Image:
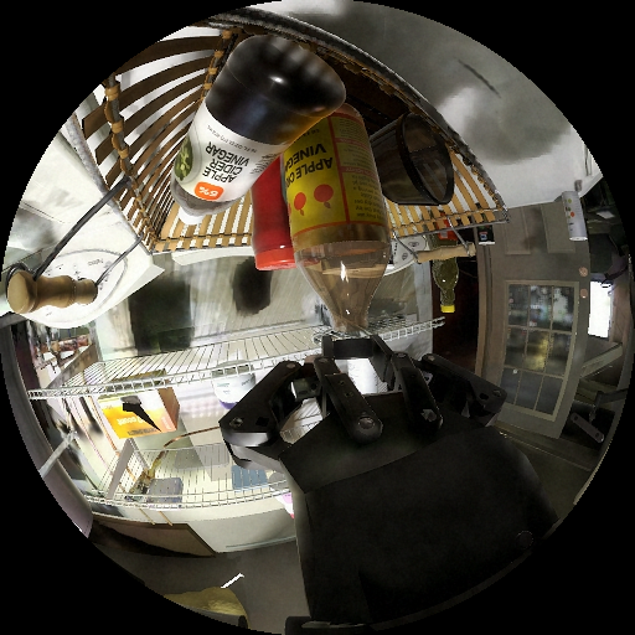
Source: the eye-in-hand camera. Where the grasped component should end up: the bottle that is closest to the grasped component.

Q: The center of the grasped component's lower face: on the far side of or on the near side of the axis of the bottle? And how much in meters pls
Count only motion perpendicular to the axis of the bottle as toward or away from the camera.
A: Can't tell exactly from this view: somewhere between 0.013 m to the near side and 0.006 m to the far side. I'd look again from closer, or from another side.
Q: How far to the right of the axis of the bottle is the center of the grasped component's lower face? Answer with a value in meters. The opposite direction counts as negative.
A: 0.001
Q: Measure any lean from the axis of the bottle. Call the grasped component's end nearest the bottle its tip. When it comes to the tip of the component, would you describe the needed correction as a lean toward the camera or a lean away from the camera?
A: Toward
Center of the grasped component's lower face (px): (352, 340)
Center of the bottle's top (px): (350, 328)
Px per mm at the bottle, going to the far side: 0.3
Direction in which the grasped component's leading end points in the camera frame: [-0.04, -0.98, 0.20]
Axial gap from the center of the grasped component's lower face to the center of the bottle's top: 0.008 m
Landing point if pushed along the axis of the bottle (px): (351, 328)
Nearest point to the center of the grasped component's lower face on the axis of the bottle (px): (351, 339)
